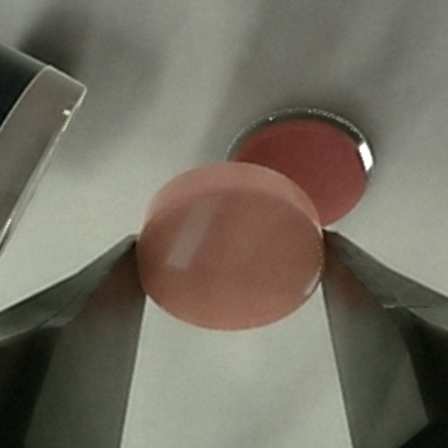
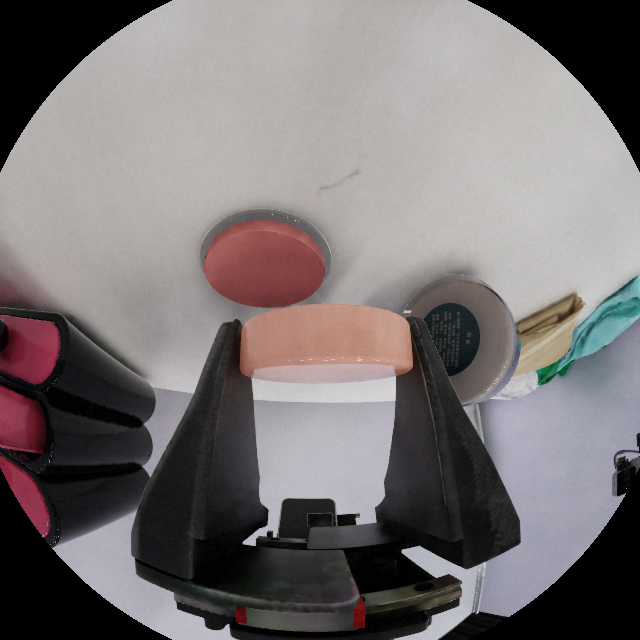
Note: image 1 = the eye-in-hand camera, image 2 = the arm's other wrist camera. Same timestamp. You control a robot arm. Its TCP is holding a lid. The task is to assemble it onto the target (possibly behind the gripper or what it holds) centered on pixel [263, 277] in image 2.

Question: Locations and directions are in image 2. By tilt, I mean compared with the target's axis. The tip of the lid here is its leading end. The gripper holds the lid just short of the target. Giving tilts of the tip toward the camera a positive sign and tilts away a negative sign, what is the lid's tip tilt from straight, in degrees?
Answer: +8°
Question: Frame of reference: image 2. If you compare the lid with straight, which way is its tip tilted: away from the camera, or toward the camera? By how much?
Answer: Toward the camera, 8 degrees
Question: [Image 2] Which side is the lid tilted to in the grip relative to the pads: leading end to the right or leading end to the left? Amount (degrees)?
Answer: 0 deg
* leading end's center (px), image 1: [231, 238]
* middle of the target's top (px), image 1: [298, 186]
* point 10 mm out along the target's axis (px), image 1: [300, 205]
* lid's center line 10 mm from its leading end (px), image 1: [231, 260]
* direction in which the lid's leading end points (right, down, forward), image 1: [-0.03, -0.53, 0.85]
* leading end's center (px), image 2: [325, 336]
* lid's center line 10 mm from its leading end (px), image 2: [326, 365]
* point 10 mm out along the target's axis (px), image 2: [261, 298]
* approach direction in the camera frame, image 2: [-0.05, -0.88, 0.47]
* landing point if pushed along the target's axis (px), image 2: [321, 275]
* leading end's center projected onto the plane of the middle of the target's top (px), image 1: [234, 184]
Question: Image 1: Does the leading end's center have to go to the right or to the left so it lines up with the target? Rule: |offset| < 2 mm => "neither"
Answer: right
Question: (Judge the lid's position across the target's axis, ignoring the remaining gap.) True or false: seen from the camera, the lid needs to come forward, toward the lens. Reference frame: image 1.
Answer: False
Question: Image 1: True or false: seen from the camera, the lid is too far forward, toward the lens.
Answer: True
